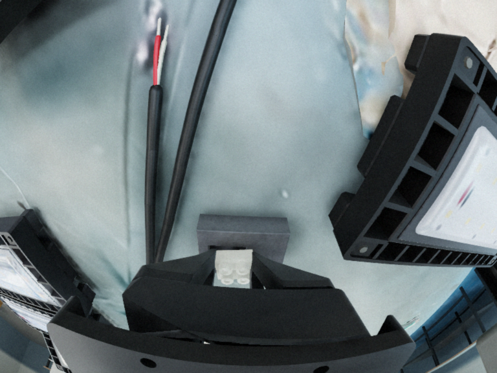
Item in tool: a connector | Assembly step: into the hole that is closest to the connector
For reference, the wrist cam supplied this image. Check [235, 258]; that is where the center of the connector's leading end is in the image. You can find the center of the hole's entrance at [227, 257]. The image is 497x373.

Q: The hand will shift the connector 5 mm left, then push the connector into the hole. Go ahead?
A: No. Turn the connector 6° clockwise, as seen from its rear end. Then make that move, and slide it straight in.
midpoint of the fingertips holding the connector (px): [233, 259]
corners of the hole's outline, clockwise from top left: [207, 245], [247, 247], [244, 268], [209, 266]
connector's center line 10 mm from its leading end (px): [234, 270]
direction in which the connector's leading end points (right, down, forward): [-0.02, -0.55, 0.83]
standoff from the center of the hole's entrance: 1 mm
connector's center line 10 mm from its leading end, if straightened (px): [234, 270]
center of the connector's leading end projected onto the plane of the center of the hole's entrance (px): [235, 257]
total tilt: 1°
